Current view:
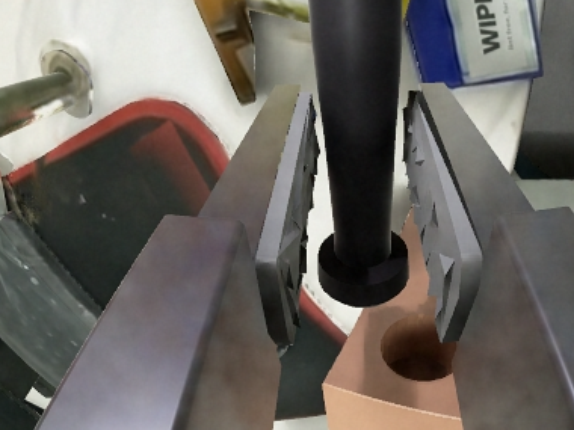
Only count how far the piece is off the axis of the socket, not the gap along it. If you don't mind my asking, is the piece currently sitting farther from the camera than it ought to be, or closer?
closer
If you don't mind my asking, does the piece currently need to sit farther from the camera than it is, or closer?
farther
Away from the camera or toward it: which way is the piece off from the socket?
toward
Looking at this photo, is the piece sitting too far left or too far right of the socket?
It's sitting too far left.
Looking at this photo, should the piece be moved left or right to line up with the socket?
It should be moved right.
